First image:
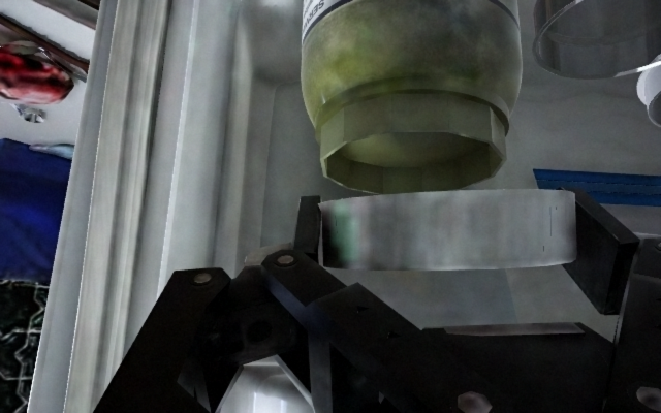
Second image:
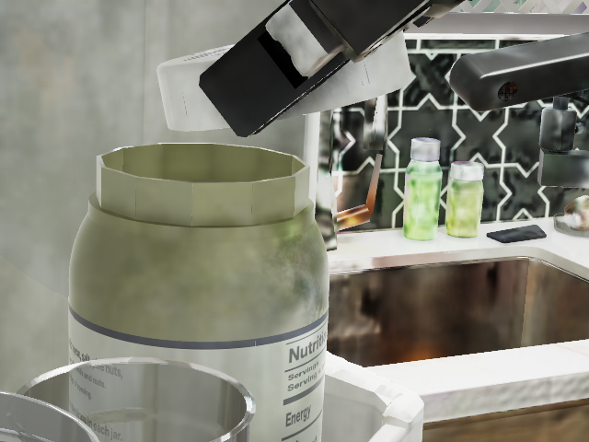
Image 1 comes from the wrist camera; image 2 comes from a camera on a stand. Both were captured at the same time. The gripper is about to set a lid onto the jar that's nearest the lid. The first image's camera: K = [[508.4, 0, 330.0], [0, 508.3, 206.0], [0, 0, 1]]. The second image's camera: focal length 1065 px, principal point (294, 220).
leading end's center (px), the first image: (439, 200)
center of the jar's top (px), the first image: (410, 169)
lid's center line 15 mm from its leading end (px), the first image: (441, 249)
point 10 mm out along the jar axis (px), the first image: (410, 194)
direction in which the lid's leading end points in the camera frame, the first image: [-0.03, -1.00, 0.06]
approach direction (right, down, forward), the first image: [0.02, -0.96, 0.28]
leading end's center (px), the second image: (289, 103)
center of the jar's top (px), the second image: (203, 160)
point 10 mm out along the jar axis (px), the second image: (203, 129)
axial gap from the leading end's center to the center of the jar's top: 21.2 mm
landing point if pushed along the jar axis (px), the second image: (287, 171)
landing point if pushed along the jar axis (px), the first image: (436, 136)
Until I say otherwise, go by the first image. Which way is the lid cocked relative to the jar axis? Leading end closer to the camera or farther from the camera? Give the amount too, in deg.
closer, 13 deg
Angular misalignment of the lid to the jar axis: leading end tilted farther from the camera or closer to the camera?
closer
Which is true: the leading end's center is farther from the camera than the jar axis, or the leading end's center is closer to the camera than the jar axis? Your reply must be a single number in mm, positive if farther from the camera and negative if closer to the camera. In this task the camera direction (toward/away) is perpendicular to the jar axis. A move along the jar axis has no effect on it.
-28.8
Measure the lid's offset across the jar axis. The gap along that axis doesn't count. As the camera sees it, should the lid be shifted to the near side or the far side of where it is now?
the far side
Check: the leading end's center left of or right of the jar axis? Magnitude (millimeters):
right, 9.3 mm
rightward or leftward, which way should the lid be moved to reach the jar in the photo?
leftward
